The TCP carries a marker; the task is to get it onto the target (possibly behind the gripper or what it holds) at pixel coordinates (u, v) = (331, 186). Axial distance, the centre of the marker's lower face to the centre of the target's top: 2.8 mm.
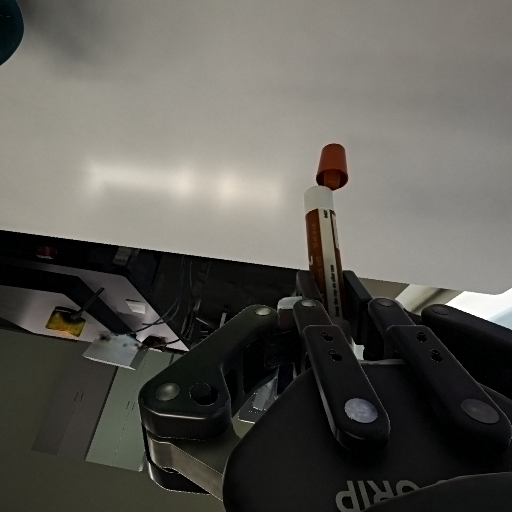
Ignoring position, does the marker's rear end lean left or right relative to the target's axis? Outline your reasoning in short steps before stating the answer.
Leading end at (317, 194)
50 mm back along its center line: (325, 268)
If it were straight, that would be at (311, 267)
The difference has a component of 13.4 px right
At about 1.94 px/mm, that's 13.4 / 1.94 = 6.9 mm
Its rear end leans asin(6.9 / 50) = 8° that way, so its leading end points left
So: right
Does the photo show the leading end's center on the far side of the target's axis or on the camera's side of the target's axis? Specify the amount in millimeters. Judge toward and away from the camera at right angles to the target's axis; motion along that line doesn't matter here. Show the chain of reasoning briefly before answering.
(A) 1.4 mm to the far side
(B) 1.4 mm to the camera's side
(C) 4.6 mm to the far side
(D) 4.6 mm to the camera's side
Leading end at (317, 194), target at (331, 186)
Gap along the axis ≈ 2.8 mm
Pushed straight on, it lands at (318, 191)
Its miss has a component of 5.3 px away from the camera
Scale that way ≈ 1.15 px/mm
Offset = 5.3 / 1.15 = 4.6 mm
So: C
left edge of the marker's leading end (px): (302, 196)
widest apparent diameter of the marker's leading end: 30 px
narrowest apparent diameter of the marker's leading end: 19 px
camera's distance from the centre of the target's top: 19.7 cm
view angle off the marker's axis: 50°
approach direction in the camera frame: [0.16, -0.86, 0.48]
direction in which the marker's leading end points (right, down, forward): [0.02, -0.87, 0.50]
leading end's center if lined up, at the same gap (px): (331, 190)
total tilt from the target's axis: 8°
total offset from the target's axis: 9.0 mm
